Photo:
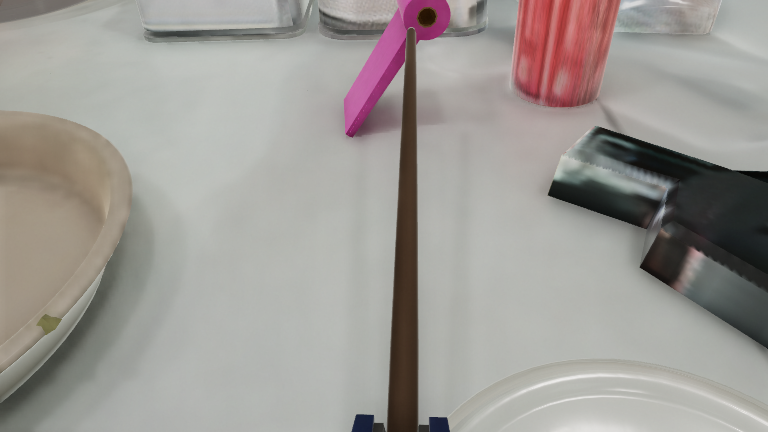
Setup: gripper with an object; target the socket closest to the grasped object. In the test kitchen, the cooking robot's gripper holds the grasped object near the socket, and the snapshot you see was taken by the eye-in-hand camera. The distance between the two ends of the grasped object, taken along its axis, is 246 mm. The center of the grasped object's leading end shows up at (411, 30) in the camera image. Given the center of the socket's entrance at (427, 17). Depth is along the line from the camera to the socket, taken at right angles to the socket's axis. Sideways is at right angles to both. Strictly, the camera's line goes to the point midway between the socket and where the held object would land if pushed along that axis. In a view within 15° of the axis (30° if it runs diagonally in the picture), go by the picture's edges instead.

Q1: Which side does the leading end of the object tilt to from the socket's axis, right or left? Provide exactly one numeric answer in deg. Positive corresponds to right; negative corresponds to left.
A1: +10
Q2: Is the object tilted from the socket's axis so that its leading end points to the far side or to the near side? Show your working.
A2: Leading end at (411, 30)
50 mm back along its center line: (409, 101)
If it were straight, that would be at (427, 81)
The difference has a component of 13.2 px to the far side
At about 2.46 px/mm, that's 13.2 / 2.46 = 5.4 mm
Its rear end leans asin(5.4 / 50) = 6° that way, so its leading end points to the near side
So: near side
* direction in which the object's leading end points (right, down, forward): [0.04, -0.75, 0.66]
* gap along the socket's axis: 10.4 mm
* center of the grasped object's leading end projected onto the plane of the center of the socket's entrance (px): (408, 21)
